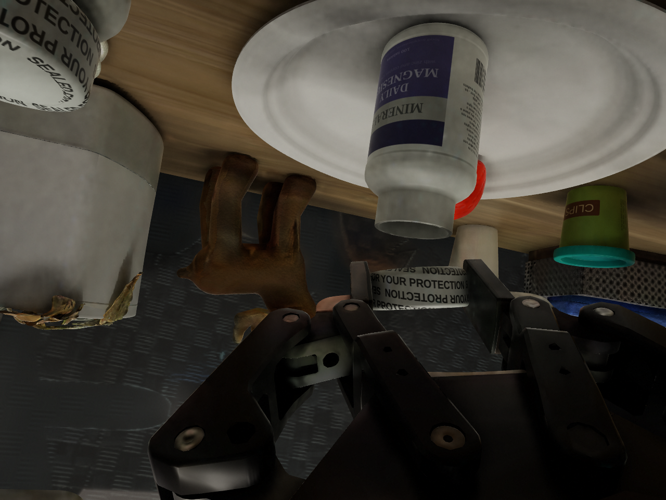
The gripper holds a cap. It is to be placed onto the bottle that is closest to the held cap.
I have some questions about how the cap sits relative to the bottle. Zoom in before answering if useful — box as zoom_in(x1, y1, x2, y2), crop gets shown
zoom_in(340, 180, 500, 340)
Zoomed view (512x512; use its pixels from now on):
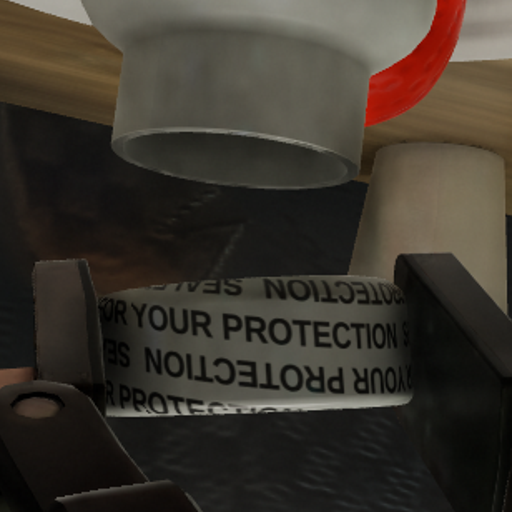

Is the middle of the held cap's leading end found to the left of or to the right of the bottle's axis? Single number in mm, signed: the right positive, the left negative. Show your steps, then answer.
Leading end at (242,290), bottle at (232,161)
Gap along the axis ≈ 16.5 mm
Pushed straight on, it lands at (257,165)
Its miss has a component of 25.3 px to the right
Scale that way ≈ 7.81 px/mm
Offset = 25.3 / 7.81 = 3.2 mm
Answer: 3.2

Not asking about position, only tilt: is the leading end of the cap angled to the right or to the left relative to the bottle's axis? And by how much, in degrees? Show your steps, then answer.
Leading end at (242,290)
10 mm back along its center line: (247,368)
If it were straight, that would be at (232,367)
The difference has a component of 15.0 px to the right
At about 8.03 px/mm, that's 15.0 / 8.03 = 1.9 mm
Its back end leans asin(1.9 / 10) = 11° that way, so its leading end points to the left
Answer: Left, 11°

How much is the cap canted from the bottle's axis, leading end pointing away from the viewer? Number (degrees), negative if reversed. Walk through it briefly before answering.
If it were straight, the cap would be seen about 83° from end-on
It's seen about 86° from end-on
Its back end leans 86 - 83 = 3° away from the viewer, so its leading end points toward the viewer
Answer: -3
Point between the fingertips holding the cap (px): (236,324)
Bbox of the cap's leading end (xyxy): [91, 273, 399, 303]
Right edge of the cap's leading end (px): (399,281)
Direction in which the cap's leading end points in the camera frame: [-0.04, -0.99, 0.14]
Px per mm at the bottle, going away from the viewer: 1.7
